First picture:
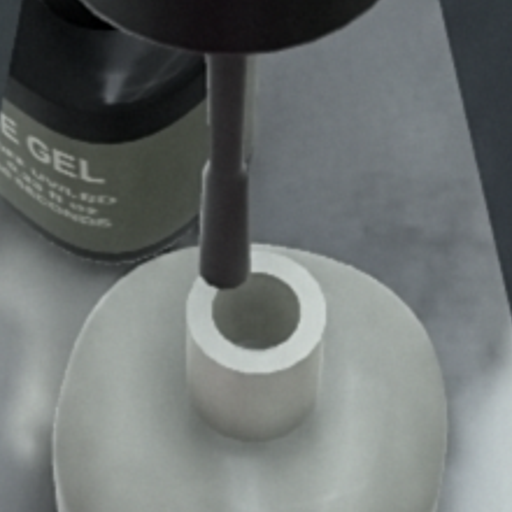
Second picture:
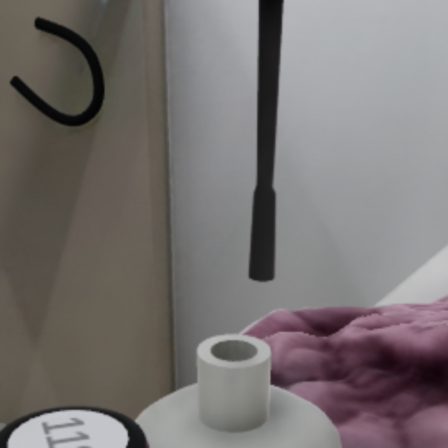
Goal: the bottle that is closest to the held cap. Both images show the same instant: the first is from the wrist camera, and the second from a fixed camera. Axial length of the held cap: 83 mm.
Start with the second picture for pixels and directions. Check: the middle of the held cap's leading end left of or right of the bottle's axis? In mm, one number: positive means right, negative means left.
+4

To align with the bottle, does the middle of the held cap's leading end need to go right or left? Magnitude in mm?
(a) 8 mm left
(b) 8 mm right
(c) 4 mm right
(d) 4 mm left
d

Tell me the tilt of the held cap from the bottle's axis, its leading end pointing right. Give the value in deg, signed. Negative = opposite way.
0

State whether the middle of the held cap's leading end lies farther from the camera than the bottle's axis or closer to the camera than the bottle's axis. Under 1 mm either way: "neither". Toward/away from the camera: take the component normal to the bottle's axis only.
farther
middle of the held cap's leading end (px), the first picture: (224, 266)
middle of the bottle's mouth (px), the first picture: (256, 310)
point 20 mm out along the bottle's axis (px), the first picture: (263, 162)
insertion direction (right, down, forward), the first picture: [-0.01, 0.70, 0.71]
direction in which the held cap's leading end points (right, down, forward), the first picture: [0.00, 0.70, 0.71]
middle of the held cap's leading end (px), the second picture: (261, 276)
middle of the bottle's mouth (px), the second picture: (234, 350)
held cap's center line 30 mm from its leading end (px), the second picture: (269, 49)
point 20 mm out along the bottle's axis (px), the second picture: (235, 219)
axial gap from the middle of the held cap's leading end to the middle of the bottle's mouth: 11 mm
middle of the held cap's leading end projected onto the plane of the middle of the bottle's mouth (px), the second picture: (260, 346)
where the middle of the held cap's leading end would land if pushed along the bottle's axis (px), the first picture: (222, 346)

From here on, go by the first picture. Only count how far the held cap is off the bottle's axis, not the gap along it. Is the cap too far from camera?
No

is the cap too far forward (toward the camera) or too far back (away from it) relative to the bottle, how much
too far forward, 3 mm
